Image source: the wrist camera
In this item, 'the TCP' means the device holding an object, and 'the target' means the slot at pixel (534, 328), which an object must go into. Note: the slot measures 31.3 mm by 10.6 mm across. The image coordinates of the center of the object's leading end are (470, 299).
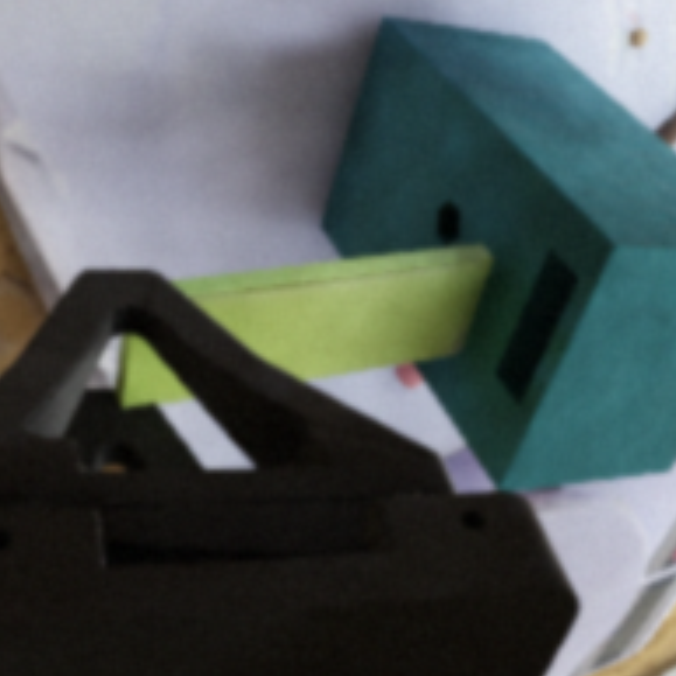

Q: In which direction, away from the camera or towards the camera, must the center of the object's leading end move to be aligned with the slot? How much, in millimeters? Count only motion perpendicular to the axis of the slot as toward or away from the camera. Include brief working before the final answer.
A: Leading end at (470, 299), slot at (534, 328)
Gap along the axis ≈ 2.2 mm
Pushed straight in, it lands at (479, 299)
Its miss has a component of 55.4 px away from the camera
Scale that way ≈ 2.9 px/mm
Offset = 55.4 / 2.9 = 19.1 mm
=> towards, 19.1 mm
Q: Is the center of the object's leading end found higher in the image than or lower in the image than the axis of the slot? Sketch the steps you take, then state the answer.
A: Leading end at (470, 299), slot at (534, 328)
Gap along the axis ≈ 2.2 mm
Pushed straight in, it lands at (479, 299)
Its miss has a component of 29.1 px up in the image
Scale that way ≈ 4.92 px/mm
Offset = 29.1 / 4.92 = 5.9 mm
=> higher
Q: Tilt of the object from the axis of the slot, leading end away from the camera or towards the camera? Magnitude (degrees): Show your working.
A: If it were straight, the object would be seen about 56° from end-on
It's seen about 54° from end-on
Its back end leans 56 - 54 = 2° towards the camera, so its leading end points away from the camera
=> away, 2°
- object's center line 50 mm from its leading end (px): (254, 331)
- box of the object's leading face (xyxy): [448, 243, 493, 353]
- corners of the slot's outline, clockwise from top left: (550, 247), (578, 278), (519, 406), (494, 373)
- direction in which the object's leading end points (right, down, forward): [0.87, -0.13, 0.48]
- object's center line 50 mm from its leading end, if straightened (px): (250, 299)
